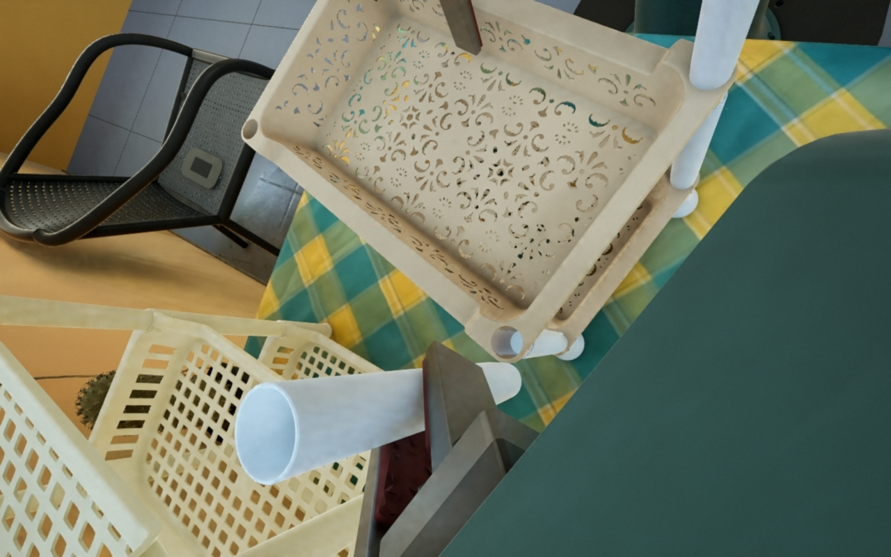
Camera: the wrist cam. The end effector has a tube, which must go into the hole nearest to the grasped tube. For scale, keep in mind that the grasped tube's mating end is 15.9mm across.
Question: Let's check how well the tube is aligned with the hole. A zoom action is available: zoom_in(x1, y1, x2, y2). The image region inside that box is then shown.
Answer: zoom_in(430, 320, 610, 500)
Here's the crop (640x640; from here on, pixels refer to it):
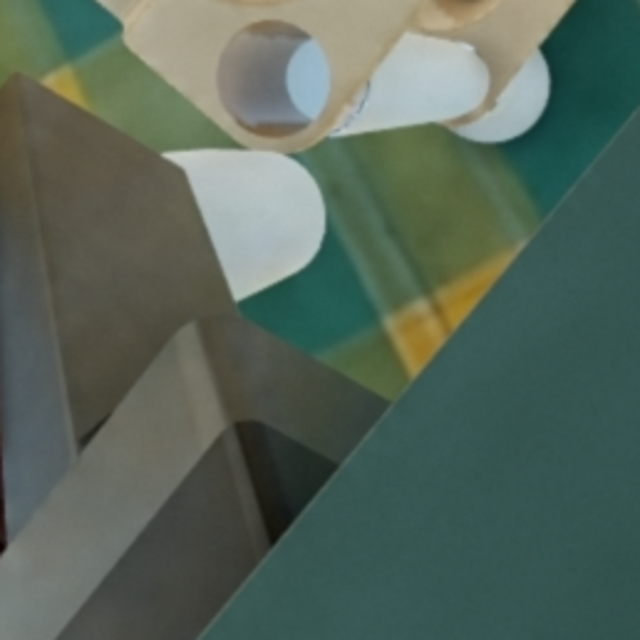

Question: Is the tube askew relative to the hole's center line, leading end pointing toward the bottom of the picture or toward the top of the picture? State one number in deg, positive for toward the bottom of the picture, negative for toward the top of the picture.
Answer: 0

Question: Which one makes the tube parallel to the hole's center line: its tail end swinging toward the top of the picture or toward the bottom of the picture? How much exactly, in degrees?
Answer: 0°

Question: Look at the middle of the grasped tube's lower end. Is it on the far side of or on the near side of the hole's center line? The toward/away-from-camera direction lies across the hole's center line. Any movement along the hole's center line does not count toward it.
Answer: near side

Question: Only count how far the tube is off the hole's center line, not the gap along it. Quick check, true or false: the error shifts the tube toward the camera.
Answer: True

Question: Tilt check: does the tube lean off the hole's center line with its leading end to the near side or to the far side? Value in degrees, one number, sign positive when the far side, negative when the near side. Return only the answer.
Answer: -5

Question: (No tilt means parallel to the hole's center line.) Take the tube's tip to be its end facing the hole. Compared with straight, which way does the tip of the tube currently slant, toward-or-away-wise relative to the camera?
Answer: Toward the camera
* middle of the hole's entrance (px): [271, 78]
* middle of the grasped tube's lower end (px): [267, 213]
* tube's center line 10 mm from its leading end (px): [235, 220]
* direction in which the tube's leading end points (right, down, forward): [0.50, 0.13, 0.86]
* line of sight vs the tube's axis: 22°
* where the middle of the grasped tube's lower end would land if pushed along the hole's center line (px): [312, 202]
